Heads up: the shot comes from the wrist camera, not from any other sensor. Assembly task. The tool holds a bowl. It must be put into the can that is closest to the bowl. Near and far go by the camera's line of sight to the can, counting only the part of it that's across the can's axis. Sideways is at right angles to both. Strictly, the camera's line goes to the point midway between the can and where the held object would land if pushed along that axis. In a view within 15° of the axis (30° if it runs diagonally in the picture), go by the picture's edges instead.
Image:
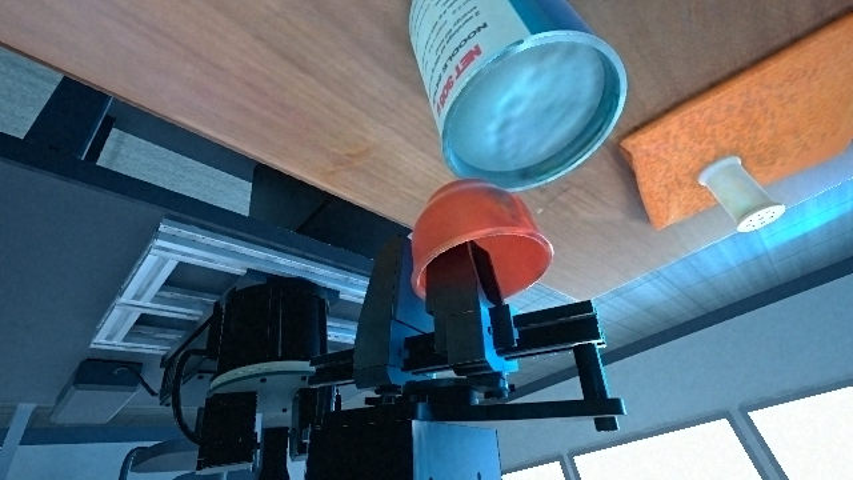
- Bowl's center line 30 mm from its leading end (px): (481, 270)
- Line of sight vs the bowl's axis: 50°
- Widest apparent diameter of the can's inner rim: 188 px
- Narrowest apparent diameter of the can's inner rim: 125 px
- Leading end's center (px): (462, 202)
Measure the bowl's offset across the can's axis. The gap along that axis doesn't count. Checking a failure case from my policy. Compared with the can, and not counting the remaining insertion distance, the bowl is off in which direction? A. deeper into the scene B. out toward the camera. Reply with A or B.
A
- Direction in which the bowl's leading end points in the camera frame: [-0.16, -0.80, 0.58]
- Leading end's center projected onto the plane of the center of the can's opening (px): (457, 185)
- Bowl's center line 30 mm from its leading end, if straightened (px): (483, 270)
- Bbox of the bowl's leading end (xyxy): [424, 174, 499, 226]
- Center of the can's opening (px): (532, 128)
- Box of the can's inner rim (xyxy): [448, 43, 620, 188]
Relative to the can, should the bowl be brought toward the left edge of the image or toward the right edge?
It should be brought toward the right edge.
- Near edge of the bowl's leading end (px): (449, 179)
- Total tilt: 1°
